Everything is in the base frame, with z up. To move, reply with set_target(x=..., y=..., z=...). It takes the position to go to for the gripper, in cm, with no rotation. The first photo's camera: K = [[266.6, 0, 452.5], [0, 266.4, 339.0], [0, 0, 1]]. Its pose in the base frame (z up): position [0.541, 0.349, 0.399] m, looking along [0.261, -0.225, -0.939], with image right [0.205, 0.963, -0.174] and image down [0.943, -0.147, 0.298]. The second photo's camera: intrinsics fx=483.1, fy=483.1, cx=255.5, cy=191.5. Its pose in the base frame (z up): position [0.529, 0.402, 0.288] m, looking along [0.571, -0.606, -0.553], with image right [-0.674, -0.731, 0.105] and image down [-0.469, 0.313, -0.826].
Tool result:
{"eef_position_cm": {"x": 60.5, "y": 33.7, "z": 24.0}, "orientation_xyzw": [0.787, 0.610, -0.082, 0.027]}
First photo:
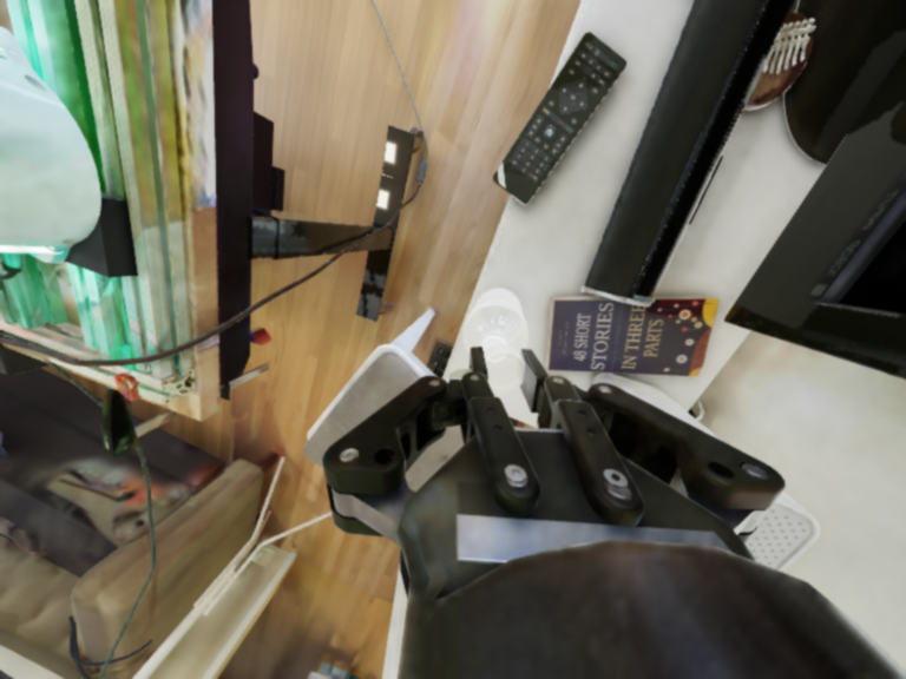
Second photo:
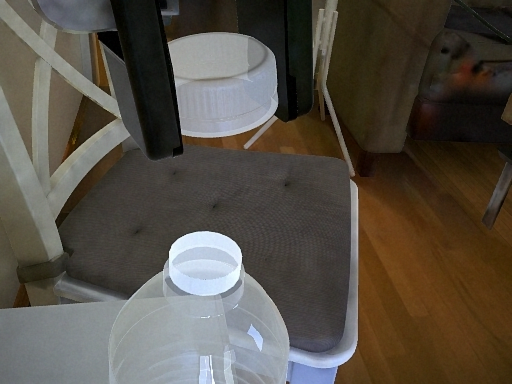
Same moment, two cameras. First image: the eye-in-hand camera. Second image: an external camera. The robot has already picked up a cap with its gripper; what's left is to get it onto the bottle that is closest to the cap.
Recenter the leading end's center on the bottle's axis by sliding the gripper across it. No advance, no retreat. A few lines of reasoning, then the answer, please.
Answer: Now at {"x": 60.5, "y": 33.7, "z": 24.0}
Move by {"x": 0.8, "y": -0.7, "z": 0.0}
x: 60.5 + 0.8 = 61.3
y: 33.7 - 0.7 = 33.0
z: 24.0 + 0.0 = 24.0
Final answer: set_target(x=61.3, y=33.0, z=24.0)

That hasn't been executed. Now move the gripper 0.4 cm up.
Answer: set_target(x=60.5, y=33.7, z=24.4)
